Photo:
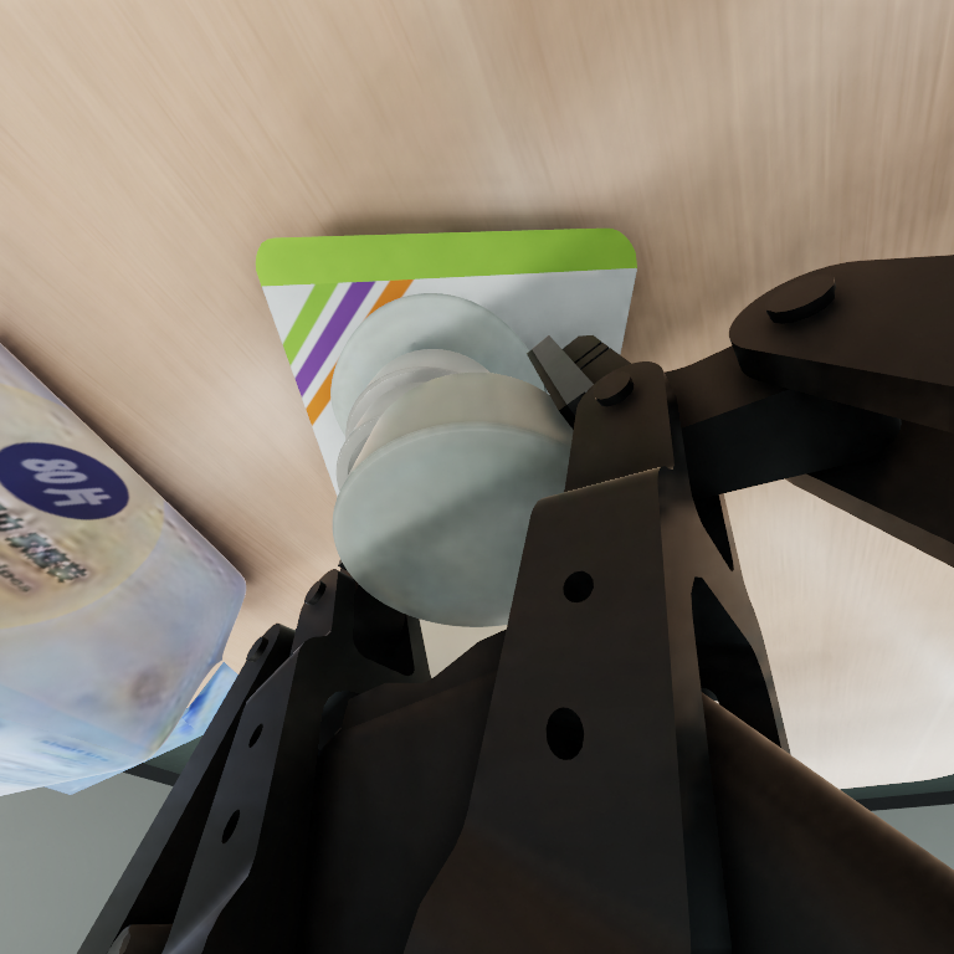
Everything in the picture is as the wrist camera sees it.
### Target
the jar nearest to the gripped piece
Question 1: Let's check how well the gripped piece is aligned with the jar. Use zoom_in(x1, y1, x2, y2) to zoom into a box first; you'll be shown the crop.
zoom_in(290, 170, 770, 650)
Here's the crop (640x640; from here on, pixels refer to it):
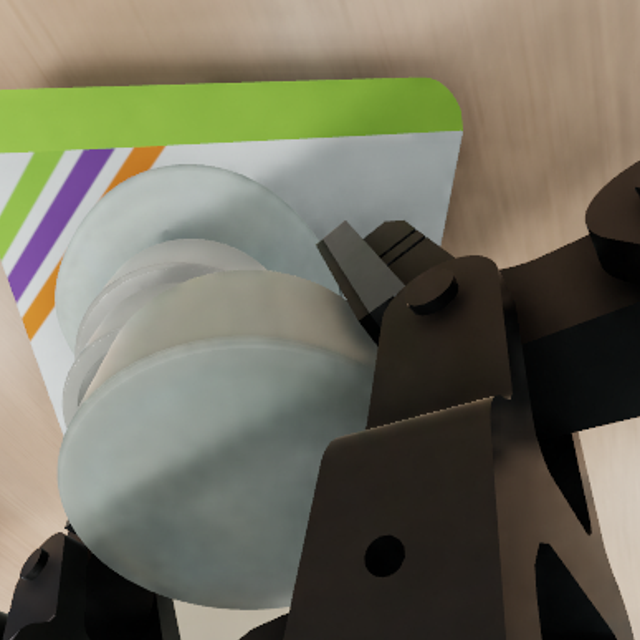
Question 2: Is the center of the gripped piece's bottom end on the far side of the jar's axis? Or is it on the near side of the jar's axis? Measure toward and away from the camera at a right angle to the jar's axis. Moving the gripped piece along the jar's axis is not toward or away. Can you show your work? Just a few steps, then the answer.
Leading end at (248, 413), jar at (177, 426)
Gap along the axis ≈ 1.9 mm
Pushed straight on, it lands at (248, 407)
Its miss has a component of 28.3 px to the near side
Scale that way ≈ 4.24 px/mm
Offset = 28.3 / 4.24 = 6.7 mm
So: near side
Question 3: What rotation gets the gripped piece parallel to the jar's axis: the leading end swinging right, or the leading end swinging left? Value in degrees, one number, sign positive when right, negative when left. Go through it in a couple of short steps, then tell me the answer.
Leading end at (248, 413)
20 mm back along its center line: (248, 493)
If it were straight, that would be at (246, 492)
The difference has a component of 2.3 px right
At about 6.75 px/mm, that's 2.3 / 6.75 = 0.3 mm
Its rear end leans asin(0.3 / 20) = 1° that way, so its leading end points left
So: 1
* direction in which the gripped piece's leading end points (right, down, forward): [0.00, -0.58, 0.81]
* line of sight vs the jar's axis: 38°
